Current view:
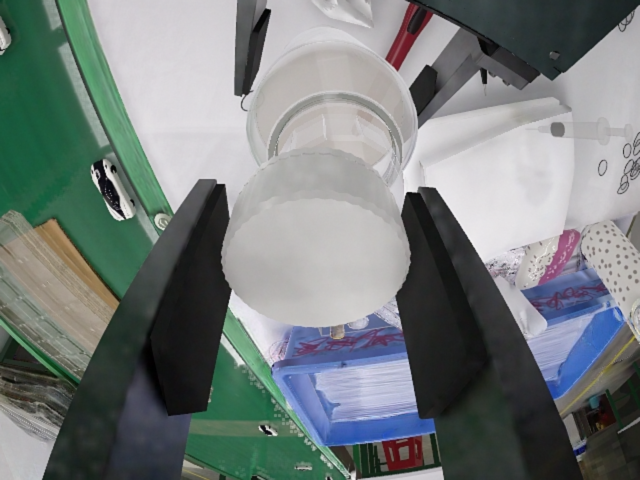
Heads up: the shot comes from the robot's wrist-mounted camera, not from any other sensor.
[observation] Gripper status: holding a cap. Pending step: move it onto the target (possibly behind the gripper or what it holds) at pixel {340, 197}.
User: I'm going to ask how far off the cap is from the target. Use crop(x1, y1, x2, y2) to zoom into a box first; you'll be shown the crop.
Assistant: crop(190, 90, 530, 430)
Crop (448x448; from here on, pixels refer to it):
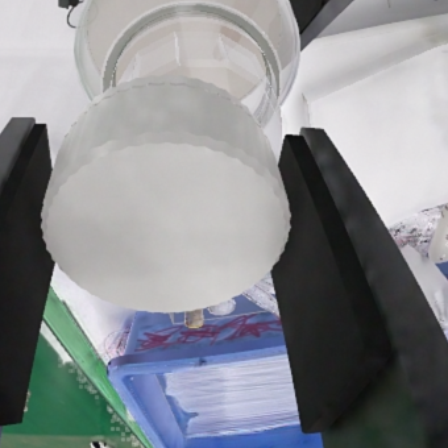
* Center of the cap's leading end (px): (165, 170)
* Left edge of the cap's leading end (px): (63, 176)
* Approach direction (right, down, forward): [-0.01, -0.64, 0.77]
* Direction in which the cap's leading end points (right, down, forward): [-0.01, -0.65, 0.76]
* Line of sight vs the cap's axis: 37°
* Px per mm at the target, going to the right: 5.5
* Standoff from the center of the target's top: 3 mm
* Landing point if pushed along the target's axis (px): (165, 162)
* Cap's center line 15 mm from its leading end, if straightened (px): (166, 227)
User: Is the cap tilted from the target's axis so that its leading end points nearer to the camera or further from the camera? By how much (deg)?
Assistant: Nearer, 1°
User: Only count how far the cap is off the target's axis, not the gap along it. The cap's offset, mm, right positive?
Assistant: -6 mm
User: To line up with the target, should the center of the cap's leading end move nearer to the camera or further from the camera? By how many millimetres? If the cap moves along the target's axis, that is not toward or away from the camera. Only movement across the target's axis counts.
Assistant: Nearer, 4 mm
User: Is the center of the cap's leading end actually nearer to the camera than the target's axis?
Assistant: No
